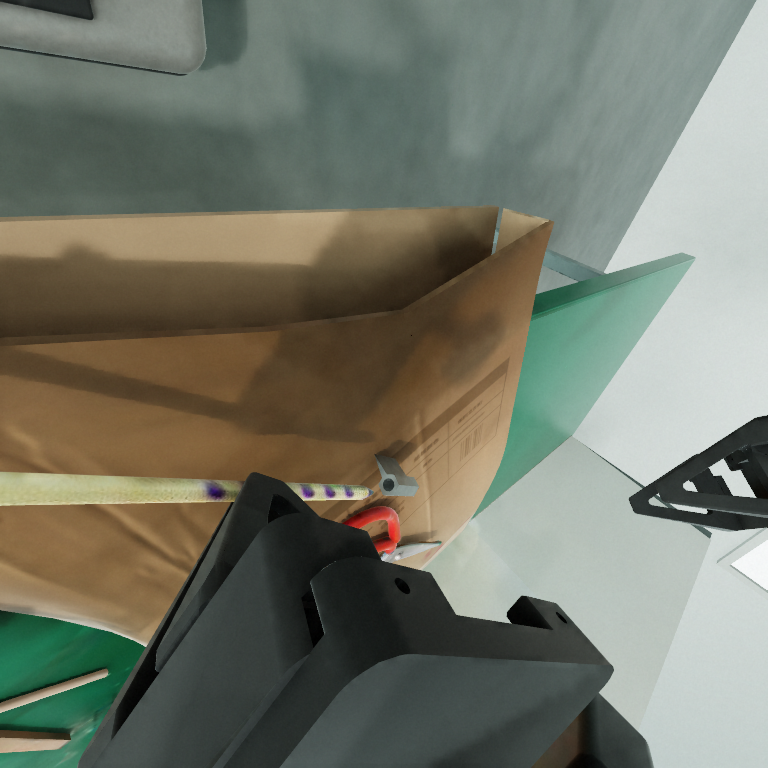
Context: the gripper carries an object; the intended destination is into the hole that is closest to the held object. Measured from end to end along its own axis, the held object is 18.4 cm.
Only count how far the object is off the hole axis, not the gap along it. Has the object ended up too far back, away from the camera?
No
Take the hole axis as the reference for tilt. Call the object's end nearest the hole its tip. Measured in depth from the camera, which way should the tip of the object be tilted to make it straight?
Away from the camera
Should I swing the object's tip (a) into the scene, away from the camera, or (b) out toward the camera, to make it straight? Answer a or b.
a
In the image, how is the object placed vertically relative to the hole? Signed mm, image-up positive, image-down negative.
-5 mm
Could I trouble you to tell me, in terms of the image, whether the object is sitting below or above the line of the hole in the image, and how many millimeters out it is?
Below, 5 mm
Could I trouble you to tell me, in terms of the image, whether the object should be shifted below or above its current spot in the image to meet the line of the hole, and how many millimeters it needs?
Above, 5 mm
